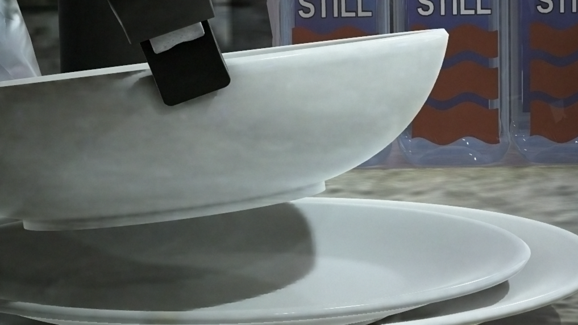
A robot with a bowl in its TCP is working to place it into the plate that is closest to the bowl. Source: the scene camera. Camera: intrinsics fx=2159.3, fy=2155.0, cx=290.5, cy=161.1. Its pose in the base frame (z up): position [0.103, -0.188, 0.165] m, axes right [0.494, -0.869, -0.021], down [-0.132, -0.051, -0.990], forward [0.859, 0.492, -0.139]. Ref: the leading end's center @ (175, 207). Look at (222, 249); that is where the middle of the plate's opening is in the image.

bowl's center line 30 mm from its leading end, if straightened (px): (172, 124)
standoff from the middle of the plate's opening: 13.0 mm
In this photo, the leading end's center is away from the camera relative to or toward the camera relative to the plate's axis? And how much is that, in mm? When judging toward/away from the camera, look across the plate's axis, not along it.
away, 15.3 mm
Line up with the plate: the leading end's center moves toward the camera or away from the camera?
toward
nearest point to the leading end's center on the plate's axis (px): (221, 212)
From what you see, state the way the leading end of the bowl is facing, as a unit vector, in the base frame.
[-0.02, -0.13, -0.99]
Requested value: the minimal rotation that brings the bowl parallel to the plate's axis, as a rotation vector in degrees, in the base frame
[7, -1, 0]
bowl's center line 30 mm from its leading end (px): (164, 124)
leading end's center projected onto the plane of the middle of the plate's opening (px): (176, 243)
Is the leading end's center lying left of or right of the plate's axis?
left
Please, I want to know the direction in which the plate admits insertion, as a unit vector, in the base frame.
[0.00, 0.00, -1.00]
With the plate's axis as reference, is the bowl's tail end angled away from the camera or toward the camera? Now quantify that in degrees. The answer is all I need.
away, 5°
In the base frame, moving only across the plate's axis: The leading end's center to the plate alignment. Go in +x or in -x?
-x
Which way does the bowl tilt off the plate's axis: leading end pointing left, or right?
right
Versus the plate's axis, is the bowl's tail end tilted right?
no
